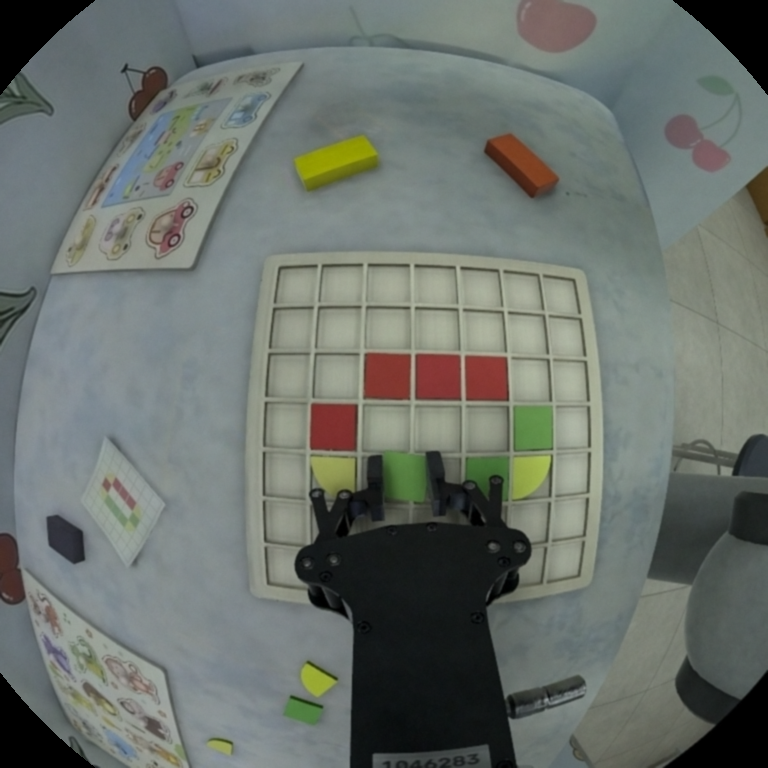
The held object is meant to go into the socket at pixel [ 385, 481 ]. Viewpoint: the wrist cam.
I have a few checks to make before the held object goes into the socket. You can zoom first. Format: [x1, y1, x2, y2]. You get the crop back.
[340, 380, 500, 540]
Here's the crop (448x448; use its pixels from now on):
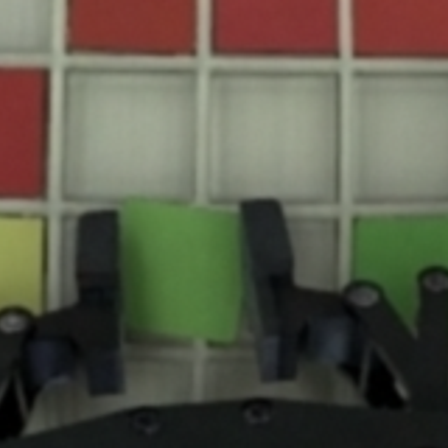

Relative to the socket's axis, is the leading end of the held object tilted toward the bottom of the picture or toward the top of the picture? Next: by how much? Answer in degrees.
Unclear from this view: probably between 5 degrees up and 31 degrees down. A closer look or another angle would help.

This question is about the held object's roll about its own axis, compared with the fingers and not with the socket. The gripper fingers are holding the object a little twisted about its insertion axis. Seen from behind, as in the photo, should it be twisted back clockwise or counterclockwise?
Counterclockwise

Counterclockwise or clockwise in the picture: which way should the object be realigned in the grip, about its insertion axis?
counterclockwise

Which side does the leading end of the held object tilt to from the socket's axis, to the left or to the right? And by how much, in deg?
Hard to tell from this view: somewhere between 26 degrees left and 10 degrees right. I'd look again from closer, or from another side.

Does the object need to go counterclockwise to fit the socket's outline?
Yes

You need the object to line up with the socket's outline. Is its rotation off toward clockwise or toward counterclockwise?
It's off toward clockwise.

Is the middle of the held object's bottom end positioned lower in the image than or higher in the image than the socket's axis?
Higher

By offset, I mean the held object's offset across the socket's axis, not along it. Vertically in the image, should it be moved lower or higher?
Lower
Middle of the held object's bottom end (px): [179, 269]
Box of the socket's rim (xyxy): [59, 215, 196, 348]
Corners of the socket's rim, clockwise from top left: [61, 215], [196, 217], [192, 348], [59, 346]
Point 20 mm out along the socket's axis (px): [126, 298]
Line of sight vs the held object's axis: 7 degrees
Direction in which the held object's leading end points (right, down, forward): [0.03, 0.16, 0.99]

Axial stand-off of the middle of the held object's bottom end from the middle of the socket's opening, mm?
Unclear from nearly end-on: about 0 to 10 mm. A look from the side would help.
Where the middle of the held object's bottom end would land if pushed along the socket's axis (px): [179, 268]
